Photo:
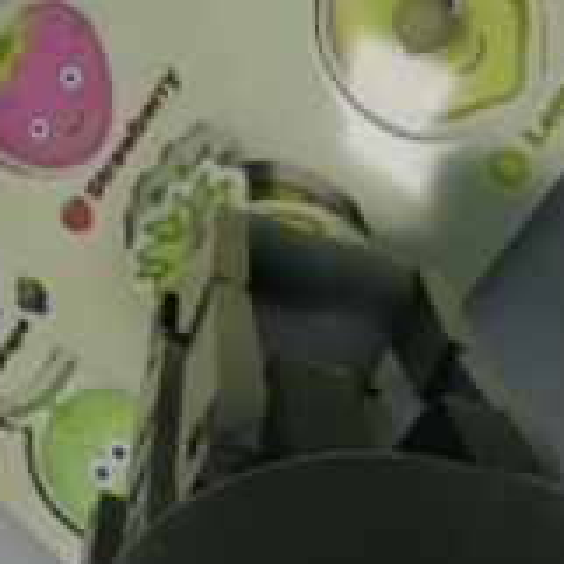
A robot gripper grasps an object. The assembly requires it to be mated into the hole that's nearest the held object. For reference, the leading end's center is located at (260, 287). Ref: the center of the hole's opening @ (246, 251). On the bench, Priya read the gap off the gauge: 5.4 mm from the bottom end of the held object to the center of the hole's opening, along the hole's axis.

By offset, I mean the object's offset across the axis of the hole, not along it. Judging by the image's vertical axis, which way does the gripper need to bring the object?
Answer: Up

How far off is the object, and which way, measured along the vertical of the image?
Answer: 7.1 mm toward the bottom

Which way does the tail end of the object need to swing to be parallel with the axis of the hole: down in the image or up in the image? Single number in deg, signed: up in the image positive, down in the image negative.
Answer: +1
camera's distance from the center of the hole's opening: 20.0 cm
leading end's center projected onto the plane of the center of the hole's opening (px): (268, 282)
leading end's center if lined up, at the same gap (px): (237, 255)
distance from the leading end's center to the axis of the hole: 9.0 mm
